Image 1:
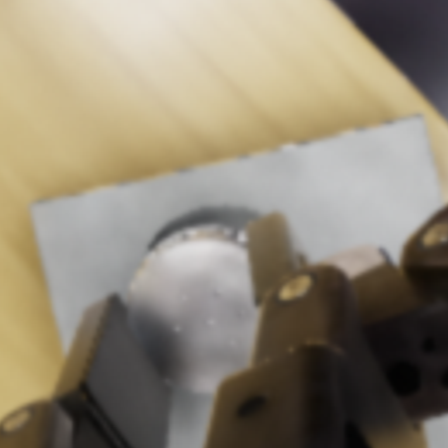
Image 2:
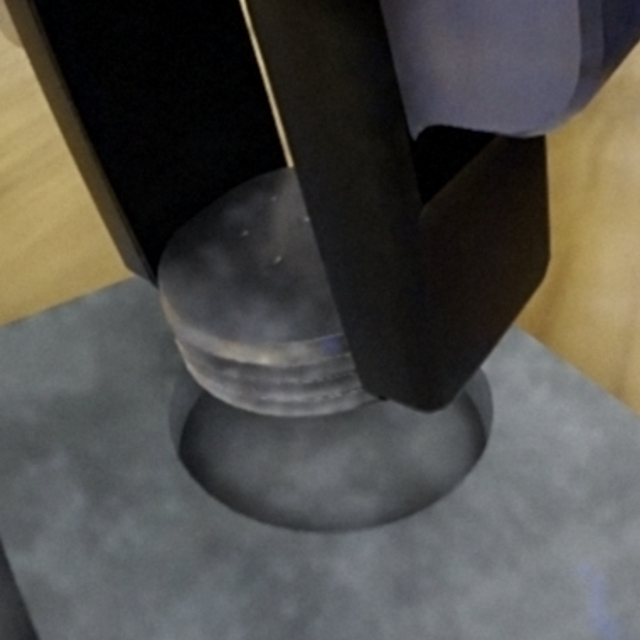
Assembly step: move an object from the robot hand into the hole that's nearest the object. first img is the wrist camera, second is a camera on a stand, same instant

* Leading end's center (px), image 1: [212, 302]
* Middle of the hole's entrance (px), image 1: [223, 292]
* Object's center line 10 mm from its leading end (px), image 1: [209, 321]
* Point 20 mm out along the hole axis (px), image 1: [221, 313]
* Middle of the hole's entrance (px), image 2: [330, 398]
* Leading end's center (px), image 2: [322, 304]
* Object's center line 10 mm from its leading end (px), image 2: [305, 224]
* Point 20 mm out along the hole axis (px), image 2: [324, 248]
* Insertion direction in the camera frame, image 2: [-0.01, 0.84, 0.55]
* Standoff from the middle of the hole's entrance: 12 mm
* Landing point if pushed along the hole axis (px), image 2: [326, 386]
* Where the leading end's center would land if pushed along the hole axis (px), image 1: [213, 291]
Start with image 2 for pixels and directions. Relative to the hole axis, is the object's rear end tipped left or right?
Left
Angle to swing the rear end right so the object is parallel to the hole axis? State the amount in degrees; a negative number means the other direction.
8
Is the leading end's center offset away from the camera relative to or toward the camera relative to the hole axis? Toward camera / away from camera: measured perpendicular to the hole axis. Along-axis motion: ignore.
Away
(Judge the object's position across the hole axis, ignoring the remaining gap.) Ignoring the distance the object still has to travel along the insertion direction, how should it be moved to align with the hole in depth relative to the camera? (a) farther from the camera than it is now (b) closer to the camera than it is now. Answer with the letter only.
b
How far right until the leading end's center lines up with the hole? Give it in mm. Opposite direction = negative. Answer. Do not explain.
0
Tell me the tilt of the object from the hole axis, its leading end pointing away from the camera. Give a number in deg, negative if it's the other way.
1
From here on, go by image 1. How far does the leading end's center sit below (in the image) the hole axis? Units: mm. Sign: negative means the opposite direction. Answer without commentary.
0
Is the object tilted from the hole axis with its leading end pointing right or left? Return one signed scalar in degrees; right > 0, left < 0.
1
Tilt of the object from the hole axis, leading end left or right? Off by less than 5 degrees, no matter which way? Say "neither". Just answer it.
neither
